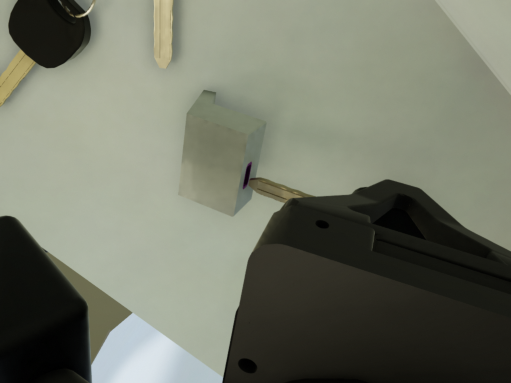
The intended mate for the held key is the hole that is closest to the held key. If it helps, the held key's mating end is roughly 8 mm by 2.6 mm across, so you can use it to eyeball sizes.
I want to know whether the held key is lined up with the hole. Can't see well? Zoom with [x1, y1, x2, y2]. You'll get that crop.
[220, 120, 320, 220]
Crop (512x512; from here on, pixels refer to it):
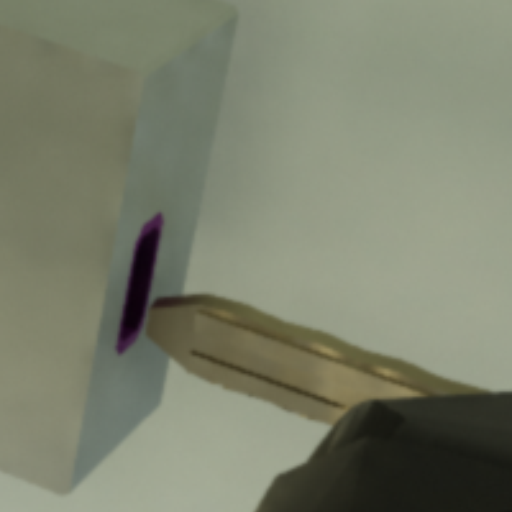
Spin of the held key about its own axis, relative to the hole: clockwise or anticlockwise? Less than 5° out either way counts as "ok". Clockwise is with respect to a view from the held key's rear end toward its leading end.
anticlockwise
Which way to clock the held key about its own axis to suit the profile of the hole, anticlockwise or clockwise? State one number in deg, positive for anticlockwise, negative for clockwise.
-12
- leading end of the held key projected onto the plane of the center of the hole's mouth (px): [137, 311]
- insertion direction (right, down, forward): [-0.90, -0.34, 0.28]
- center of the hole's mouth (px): [139, 284]
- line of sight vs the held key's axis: 77°
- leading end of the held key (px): [150, 316]
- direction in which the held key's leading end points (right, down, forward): [-0.92, -0.34, 0.21]
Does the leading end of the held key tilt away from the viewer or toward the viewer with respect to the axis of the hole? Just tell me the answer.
toward
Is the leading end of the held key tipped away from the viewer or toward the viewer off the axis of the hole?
toward
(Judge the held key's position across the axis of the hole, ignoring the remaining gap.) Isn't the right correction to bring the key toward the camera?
Yes
